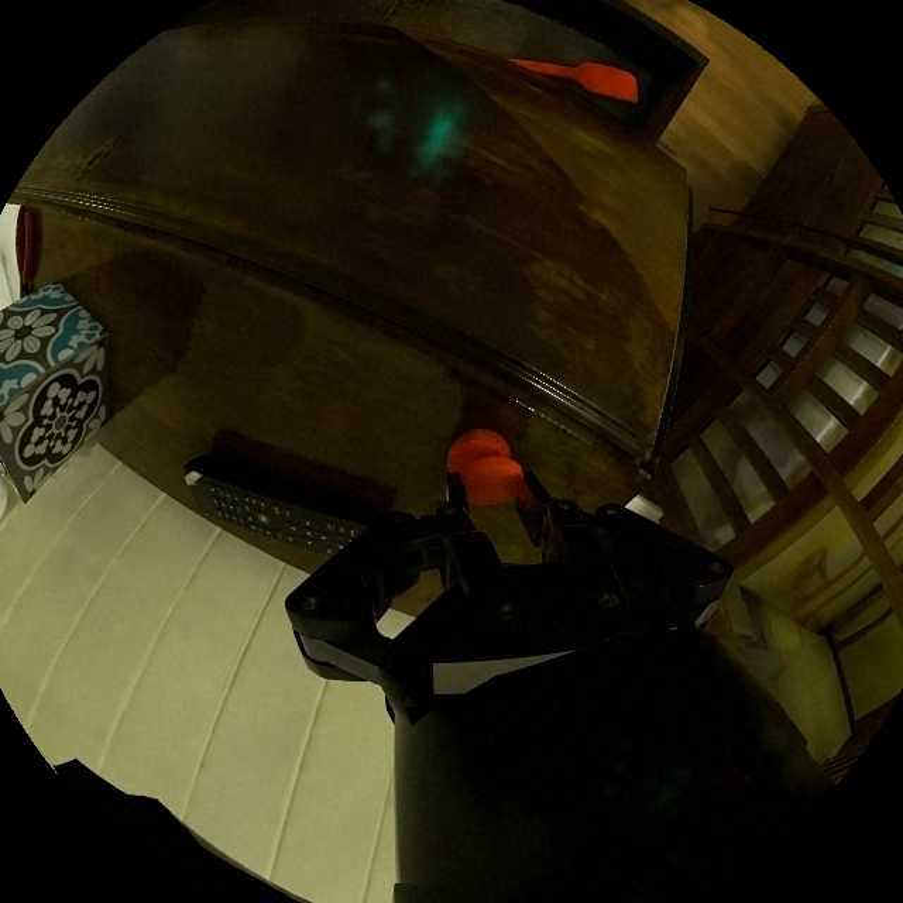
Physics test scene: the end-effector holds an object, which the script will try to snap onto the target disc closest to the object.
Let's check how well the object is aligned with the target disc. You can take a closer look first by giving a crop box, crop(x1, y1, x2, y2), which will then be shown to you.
crop(410, 360, 570, 520)
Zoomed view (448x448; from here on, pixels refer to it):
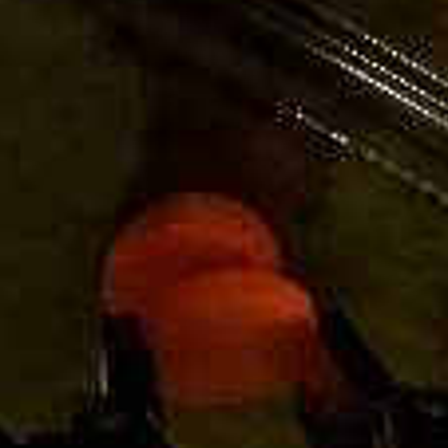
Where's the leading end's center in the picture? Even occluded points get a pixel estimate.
[223, 323]
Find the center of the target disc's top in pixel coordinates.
[186, 294]
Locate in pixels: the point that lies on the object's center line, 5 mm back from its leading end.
[226, 347]
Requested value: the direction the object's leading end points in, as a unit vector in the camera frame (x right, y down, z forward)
[-0.04, -0.77, 0.64]
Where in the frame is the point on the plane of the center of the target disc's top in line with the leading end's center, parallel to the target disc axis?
[227, 274]
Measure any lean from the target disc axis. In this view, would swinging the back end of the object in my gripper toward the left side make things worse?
No
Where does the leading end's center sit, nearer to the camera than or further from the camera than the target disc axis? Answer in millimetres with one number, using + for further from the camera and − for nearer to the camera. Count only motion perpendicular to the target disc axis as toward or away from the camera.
-6
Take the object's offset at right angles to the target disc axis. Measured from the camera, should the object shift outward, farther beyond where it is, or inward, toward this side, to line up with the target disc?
Outward
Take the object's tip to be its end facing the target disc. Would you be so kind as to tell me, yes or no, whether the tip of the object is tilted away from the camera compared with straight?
No
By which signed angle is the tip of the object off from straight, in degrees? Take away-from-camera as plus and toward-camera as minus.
-13°
